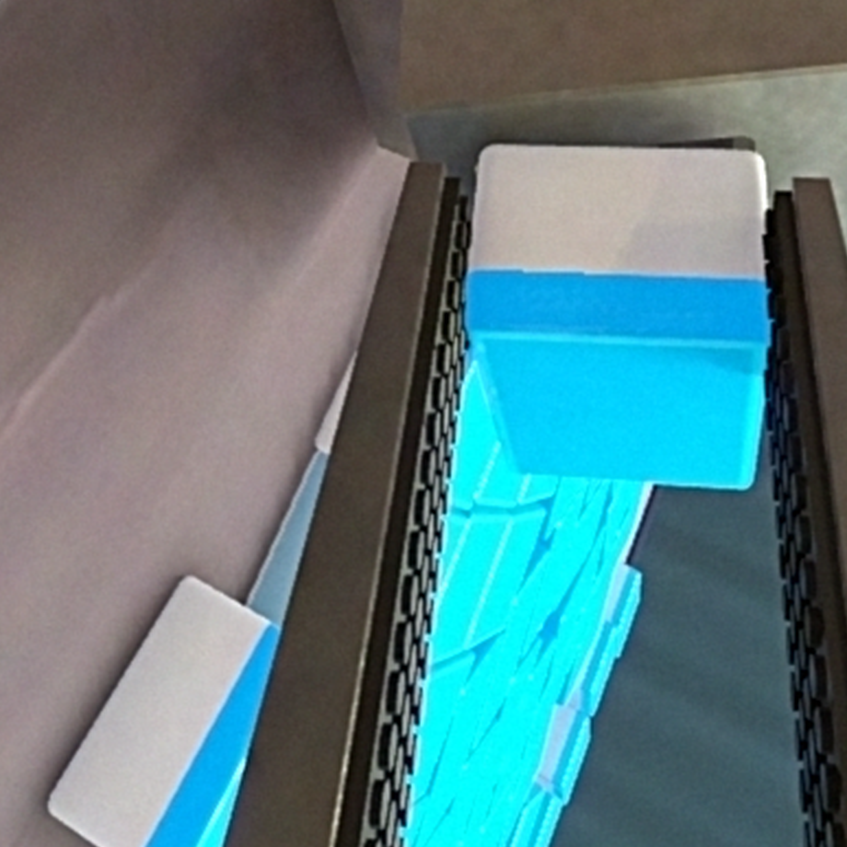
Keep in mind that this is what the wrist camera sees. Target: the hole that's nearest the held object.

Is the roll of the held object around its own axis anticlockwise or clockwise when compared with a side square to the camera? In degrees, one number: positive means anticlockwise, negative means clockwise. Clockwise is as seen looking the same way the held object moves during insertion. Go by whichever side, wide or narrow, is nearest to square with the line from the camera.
2

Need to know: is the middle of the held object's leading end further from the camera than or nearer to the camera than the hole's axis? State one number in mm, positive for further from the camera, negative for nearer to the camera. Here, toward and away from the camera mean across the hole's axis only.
-5.7

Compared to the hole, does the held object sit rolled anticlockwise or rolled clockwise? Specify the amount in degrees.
clockwise, 1°
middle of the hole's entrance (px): [622, 241]
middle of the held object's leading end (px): [625, 240]
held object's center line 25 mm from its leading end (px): [622, 419]
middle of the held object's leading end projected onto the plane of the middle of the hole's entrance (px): [623, 222]
